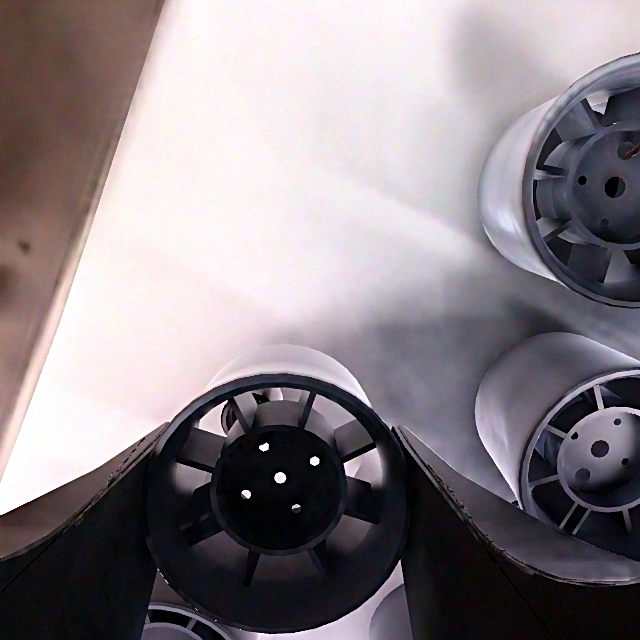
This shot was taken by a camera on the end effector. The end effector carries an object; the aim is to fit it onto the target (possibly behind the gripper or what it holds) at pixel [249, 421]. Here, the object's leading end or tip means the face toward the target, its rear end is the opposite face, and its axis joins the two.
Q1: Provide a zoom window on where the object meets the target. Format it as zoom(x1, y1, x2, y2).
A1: zoom(100, 270, 460, 630)
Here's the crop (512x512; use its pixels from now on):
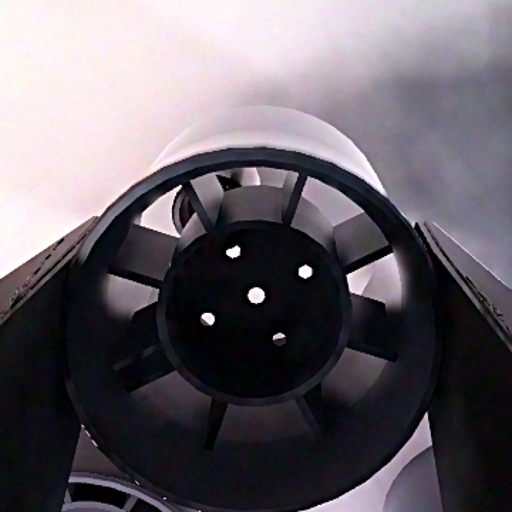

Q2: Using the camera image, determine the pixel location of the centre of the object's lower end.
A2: (262, 230)

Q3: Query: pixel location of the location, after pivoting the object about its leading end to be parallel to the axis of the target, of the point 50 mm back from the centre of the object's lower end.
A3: (241, 368)

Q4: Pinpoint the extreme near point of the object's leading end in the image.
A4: (290, 108)

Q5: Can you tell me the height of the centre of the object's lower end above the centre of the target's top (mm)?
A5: 7 mm

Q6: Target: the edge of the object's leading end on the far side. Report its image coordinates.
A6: (234, 348)

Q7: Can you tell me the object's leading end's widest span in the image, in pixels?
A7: 254 px

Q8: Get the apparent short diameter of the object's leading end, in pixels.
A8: 244 px

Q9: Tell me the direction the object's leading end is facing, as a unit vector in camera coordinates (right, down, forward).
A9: [-0.03, -0.12, 0.99]

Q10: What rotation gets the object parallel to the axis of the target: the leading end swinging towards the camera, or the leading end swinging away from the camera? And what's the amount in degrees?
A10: Towards, 6°

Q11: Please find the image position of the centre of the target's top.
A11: (213, 214)

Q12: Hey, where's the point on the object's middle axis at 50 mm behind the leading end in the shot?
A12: (252, 339)

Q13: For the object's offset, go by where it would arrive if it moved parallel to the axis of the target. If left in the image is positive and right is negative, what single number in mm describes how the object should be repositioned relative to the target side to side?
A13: +11 mm

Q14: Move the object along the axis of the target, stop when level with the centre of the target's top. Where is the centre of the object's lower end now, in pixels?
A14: (264, 217)
